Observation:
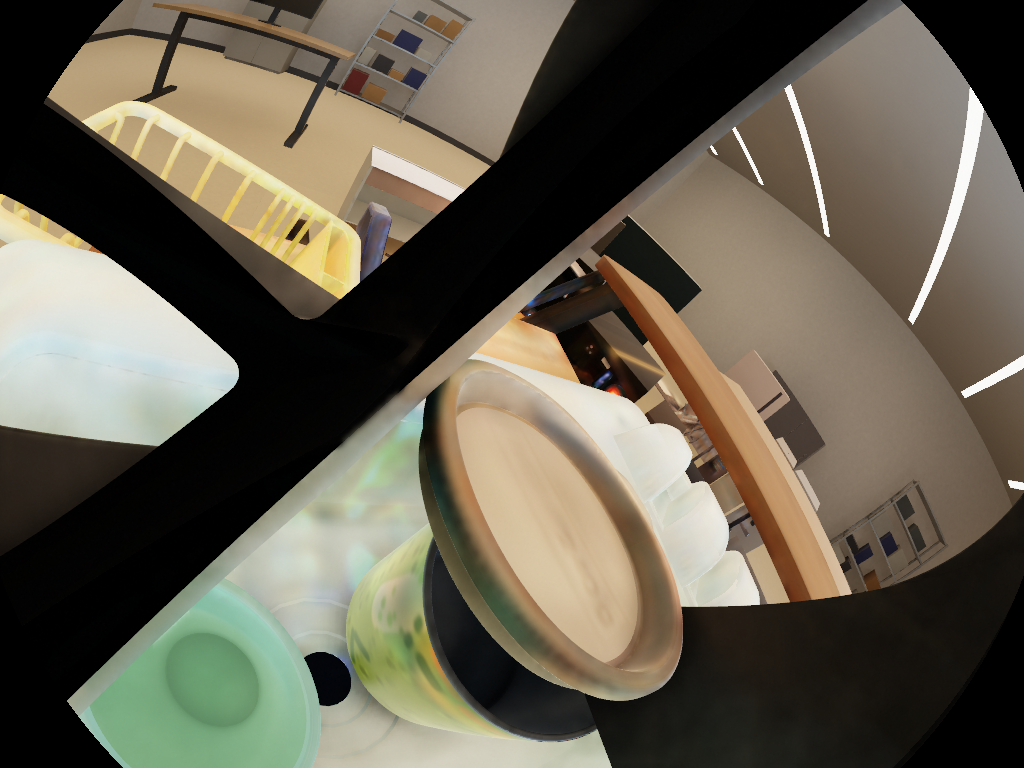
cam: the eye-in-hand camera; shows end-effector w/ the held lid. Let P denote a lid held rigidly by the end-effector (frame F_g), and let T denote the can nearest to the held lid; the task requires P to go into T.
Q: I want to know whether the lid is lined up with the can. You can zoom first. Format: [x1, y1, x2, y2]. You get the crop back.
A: [160, 228, 700, 768]
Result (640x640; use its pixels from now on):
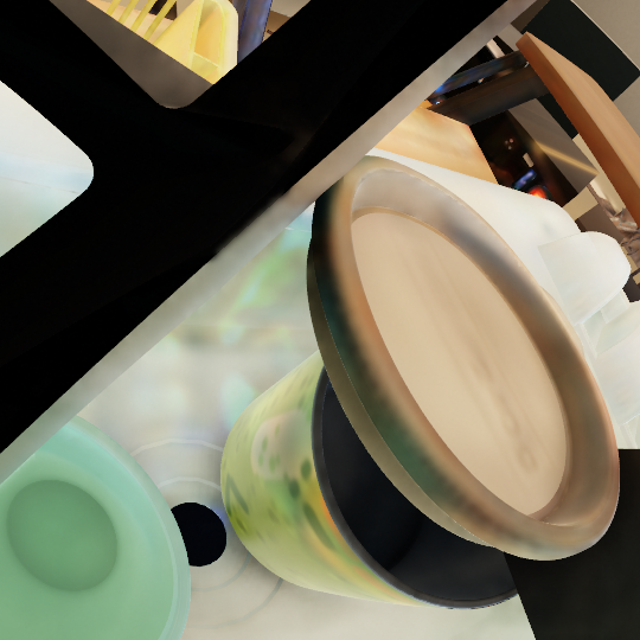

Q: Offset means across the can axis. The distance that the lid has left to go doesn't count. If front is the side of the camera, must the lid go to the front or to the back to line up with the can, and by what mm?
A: To the back, 9 mm.

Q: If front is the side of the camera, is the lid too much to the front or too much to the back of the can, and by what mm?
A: Too much to the front, 9 mm.

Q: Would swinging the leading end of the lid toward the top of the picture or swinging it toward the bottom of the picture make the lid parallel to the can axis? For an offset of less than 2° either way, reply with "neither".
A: Up

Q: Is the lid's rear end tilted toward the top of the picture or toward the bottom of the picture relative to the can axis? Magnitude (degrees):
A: Up, 4°

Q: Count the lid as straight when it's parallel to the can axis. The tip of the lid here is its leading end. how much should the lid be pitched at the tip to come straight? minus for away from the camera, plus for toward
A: -14°

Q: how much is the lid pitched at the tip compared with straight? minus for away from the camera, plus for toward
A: +14°
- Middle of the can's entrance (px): (472, 442)
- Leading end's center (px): (464, 355)
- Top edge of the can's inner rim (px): (407, 303)
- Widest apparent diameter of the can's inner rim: 306 px
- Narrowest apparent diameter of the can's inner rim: 237 px
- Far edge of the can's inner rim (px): (550, 395)
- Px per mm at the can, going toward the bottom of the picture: 5.2
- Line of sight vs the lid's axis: 64°
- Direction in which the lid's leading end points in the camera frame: [-0.72, 0.63, 0.31]
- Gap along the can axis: 15 mm
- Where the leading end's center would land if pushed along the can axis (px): (406, 386)
